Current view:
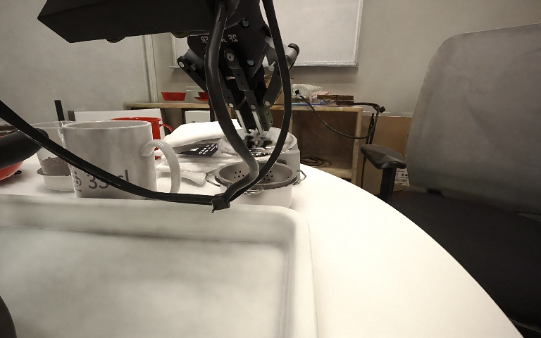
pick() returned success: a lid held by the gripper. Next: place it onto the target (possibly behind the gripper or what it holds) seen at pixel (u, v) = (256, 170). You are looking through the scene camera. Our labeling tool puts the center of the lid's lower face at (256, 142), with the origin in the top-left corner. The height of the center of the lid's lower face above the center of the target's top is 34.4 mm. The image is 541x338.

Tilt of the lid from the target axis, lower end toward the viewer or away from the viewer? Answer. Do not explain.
away
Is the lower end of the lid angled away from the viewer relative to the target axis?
yes
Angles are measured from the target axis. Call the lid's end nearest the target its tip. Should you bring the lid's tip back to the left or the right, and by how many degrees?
The left, 4°
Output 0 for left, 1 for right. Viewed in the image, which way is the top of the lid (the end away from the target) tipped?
0
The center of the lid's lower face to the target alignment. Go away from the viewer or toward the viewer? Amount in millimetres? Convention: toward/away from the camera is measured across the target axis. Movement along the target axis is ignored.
Can't tell exactly from this view: somewhere between 16 mm toward and 3 mm away. A closer look or another angle would help.
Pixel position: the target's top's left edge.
(214, 170)
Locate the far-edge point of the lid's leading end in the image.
(256, 130)
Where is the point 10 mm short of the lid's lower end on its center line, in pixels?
(256, 134)
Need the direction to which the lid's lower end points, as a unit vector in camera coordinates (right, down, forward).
[0.04, 0.90, 0.44]
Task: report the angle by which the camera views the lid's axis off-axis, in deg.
70°
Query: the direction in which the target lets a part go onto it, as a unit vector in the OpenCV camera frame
[-0.02, 0.96, 0.27]
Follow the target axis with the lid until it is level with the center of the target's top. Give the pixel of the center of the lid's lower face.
(256, 169)
